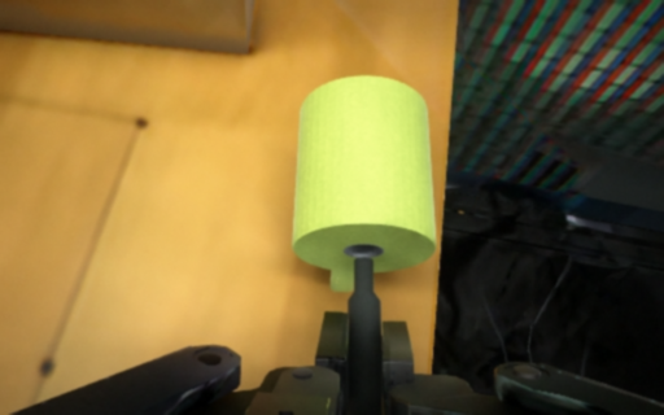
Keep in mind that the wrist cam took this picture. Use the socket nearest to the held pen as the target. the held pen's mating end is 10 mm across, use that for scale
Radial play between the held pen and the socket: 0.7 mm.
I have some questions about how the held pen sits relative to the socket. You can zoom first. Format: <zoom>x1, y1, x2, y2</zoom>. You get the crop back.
<zoom>280, 210, 440, 370</zoom>
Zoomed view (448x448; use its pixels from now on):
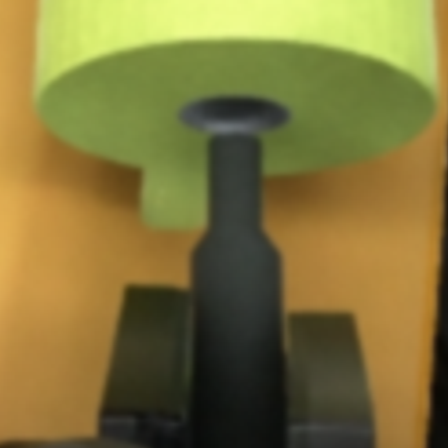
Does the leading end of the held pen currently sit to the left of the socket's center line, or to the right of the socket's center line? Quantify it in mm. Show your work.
Leading end at (234, 141), socket at (234, 115)
Gap along the axis ≈ 2.3 mm
Pushed straight in, it lands at (234, 121)
Its miss has a component of 0.2 px left
Scale that way ≈ 9.11 px/mm
Offset = 0.2 / 9.11 = 0.0 mm
=> 0.0 mm
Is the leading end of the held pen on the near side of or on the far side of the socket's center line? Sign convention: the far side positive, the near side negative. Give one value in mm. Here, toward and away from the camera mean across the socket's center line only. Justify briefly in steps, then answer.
Leading end at (234, 141), socket at (234, 115)
Gap along the axis ≈ 2.3 mm
Pushed straight in, it lands at (234, 121)
Its miss has a component of 6.3 px to the far side
Scale that way ≈ 3.13 px/mm
Offset = 6.3 / 3.13 = 2.0 mm
=> +2.0
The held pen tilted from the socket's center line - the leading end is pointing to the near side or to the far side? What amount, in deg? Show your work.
If it were straight, the held pen would be seen about 71° from end-on
It's seen about 70° from end-on
Its back end leans 71 - 70 = 1° to the near side, so its leading end points to the far side
=> 1 deg to the far side
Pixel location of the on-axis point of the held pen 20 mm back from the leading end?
(235, 323)
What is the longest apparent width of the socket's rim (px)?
105
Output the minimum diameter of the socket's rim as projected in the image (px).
36
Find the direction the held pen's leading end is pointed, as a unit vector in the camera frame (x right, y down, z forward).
[0.02, -0.90, 0.44]
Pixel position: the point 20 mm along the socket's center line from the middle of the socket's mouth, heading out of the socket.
(235, 297)
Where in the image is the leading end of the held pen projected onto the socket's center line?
(234, 135)
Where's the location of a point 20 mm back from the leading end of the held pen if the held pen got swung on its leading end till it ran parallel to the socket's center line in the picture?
(235, 324)
